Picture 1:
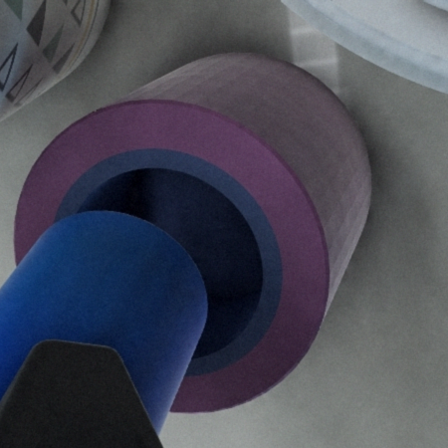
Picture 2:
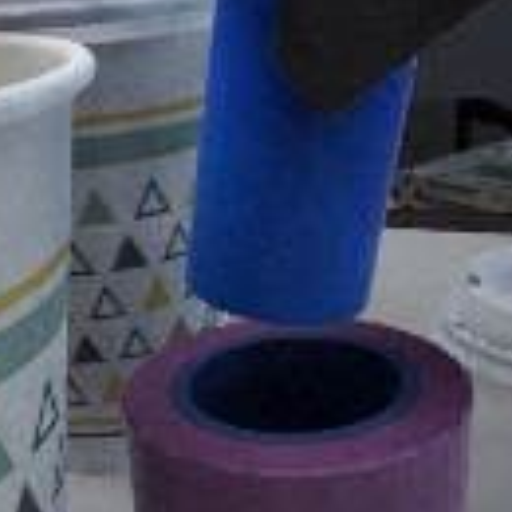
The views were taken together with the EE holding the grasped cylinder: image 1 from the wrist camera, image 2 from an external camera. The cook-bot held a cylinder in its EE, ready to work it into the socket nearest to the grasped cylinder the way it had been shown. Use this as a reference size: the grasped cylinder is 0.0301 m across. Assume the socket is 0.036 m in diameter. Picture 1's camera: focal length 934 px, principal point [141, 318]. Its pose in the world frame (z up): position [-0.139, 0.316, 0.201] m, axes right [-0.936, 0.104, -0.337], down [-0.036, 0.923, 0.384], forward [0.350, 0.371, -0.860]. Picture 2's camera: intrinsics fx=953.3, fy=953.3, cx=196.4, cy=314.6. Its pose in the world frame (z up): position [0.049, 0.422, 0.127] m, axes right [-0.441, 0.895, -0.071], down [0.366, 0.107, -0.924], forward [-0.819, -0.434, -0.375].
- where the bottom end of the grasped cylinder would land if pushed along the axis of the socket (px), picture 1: [151, 257]
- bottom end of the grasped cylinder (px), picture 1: [116, 292]
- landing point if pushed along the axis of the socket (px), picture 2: [279, 383]
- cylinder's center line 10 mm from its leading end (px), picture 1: [96, 327]
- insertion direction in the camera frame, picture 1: [0.34, -0.38, 0.86]
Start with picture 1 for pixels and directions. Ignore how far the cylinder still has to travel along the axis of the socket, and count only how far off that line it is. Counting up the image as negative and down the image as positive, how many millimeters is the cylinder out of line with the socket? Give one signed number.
-1.7 mm
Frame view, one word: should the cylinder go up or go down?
down
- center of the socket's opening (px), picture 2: [294, 381]
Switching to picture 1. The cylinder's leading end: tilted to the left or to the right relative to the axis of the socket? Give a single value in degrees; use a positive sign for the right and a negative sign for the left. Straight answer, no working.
-3.5
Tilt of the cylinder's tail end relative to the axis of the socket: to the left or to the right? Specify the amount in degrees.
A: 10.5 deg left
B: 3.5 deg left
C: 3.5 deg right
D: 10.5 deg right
C
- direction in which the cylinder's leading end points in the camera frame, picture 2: [-0.11, 0.90, 0.41]
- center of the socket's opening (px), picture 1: [161, 267]
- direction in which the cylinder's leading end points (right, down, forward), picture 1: [0.27, -0.55, 0.79]
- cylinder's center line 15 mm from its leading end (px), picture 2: [290, 198]
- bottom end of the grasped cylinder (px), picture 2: [275, 287]
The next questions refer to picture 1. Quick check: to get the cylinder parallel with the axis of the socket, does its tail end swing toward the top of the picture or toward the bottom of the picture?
up
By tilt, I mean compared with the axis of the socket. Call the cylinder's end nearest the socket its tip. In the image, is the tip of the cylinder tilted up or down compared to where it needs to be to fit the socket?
up
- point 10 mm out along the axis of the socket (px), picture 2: [292, 326]
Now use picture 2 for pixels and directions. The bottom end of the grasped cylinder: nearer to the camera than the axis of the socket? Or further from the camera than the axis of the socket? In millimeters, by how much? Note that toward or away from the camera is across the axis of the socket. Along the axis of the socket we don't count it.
nearer, 0.8 mm
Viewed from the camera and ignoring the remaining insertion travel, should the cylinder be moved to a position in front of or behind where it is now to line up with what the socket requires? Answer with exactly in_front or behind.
behind
